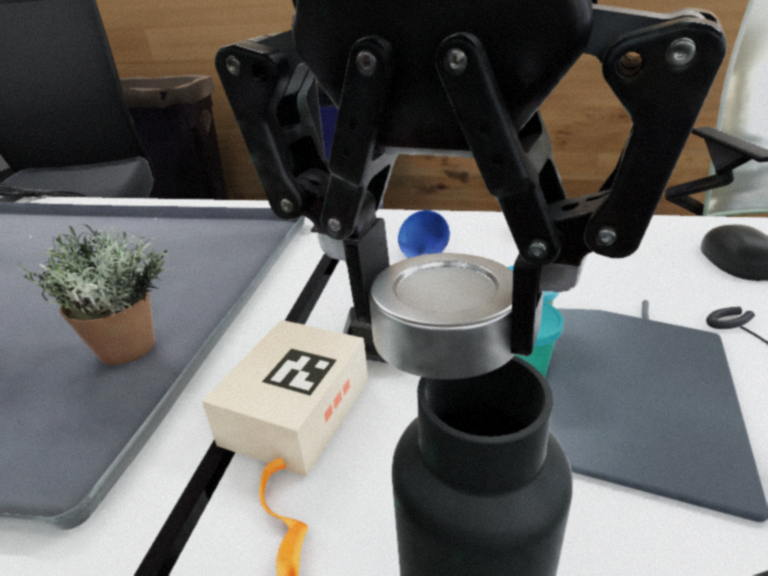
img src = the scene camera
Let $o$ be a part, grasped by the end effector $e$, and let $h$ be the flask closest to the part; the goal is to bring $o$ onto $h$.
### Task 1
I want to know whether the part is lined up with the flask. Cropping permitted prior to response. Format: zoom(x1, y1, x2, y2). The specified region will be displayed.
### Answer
zoom(300, 210, 590, 500)
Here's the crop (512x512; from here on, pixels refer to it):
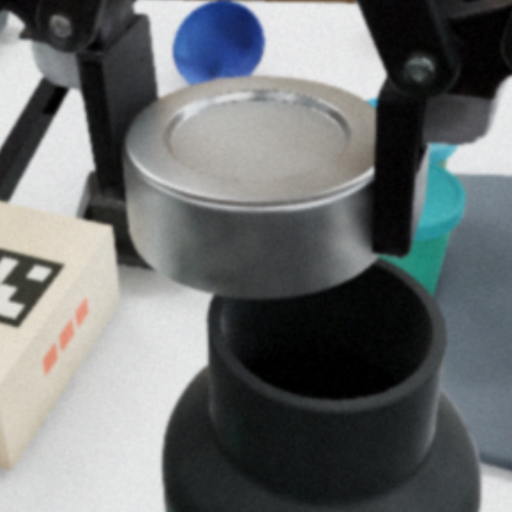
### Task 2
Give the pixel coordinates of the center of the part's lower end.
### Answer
(257, 219)
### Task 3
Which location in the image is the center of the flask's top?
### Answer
(324, 318)
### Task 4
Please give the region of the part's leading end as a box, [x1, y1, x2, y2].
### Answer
[129, 154, 390, 301]
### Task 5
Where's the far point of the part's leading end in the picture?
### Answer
(262, 154)
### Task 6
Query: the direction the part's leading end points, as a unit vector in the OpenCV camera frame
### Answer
[0.07, 0.87, 0.48]
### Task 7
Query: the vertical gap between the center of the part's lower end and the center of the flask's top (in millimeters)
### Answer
11.1
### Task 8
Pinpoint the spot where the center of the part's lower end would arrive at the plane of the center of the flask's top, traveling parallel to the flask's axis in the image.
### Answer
(257, 258)
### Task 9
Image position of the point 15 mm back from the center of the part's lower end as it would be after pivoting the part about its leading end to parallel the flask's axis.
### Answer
(257, 162)
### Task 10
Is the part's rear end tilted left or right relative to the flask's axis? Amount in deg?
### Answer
1° left
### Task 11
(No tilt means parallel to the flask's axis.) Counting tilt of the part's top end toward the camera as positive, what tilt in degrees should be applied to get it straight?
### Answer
4°
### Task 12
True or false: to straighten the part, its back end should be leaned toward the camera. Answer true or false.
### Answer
true
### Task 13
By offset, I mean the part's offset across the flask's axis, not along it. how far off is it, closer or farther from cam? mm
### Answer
farther, 18.3 mm
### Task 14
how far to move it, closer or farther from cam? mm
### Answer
closer, 18.3 mm
